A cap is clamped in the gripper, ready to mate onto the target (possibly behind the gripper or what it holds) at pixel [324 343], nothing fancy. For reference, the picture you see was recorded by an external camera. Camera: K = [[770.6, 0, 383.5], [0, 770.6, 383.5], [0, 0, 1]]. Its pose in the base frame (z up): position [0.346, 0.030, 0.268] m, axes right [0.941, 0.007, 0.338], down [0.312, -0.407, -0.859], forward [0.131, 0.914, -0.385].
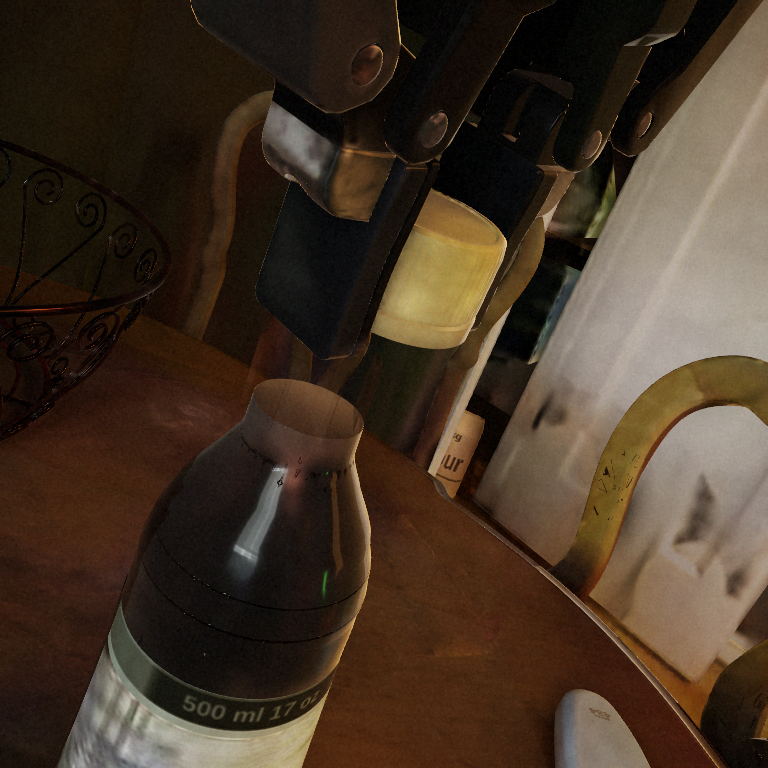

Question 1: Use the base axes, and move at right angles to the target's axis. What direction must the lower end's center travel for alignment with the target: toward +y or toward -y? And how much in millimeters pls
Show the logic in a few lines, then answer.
Move to the right ≈ -9.4 mm, along [1.00, -0.08, 0.00]
Move away from the viewer ≈ 6.6 mm, along [0.08, 1.00, 0.00]
y: -9.4 × -0.08 + 6.6 × 1.0 = 7.4 mm
Answer: +y, 7.4 mm
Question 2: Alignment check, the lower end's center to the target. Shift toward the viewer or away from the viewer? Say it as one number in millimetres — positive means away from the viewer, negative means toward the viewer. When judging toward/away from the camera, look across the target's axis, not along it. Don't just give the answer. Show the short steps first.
Lower end at (388, 301), target at (324, 343)
Gap along the axis ≈ 15.4 mm
Pushed straight on, it lands at (362, 370)
Its miss has a component of 11.9 px toward the viewer
Scale that way ≈ 1.8 px/mm
Offset = 11.9 / 1.8 = 6.6 mm
Answer: 6.6
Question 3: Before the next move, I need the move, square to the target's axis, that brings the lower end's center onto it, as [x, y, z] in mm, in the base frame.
[-8.8, 7.3, 0.0]
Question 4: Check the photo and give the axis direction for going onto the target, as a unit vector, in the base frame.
[0.00, 0.00, -1.00]
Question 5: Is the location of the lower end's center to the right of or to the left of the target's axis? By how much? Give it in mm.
Right, 9.4 mm
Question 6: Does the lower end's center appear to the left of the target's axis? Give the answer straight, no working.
No
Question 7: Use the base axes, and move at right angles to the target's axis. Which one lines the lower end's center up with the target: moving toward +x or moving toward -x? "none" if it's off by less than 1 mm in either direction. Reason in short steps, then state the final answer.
Move to the right ≈ -9.4 mm, along [1.00, -0.08, 0.00]
Move away from the viewer ≈ 6.6 mm, along [0.08, 1.00, 0.00]
x: -9.4 × 1.0 + 6.6 × 0.08 = -8.9 mm
Answer: -x
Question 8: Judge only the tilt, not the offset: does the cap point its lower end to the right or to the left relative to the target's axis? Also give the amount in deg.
Left, 1°
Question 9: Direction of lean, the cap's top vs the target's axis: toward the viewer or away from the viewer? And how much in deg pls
Toward, 5°
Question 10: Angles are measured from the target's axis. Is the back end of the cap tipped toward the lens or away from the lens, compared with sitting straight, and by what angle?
Toward the lens, 5°
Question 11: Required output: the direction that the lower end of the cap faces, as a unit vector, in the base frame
[-0.02, 0.09, -1.00]
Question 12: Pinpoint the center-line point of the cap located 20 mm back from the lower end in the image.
(427, 207)
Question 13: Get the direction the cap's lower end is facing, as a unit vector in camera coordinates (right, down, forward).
[-0.35, 0.81, 0.46]
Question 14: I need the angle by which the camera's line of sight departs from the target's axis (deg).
69°
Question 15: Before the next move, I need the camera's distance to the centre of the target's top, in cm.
16.3 cm
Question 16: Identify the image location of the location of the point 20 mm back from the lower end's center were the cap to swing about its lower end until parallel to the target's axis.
(425, 204)
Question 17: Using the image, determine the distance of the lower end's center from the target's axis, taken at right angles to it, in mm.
11.5 mm
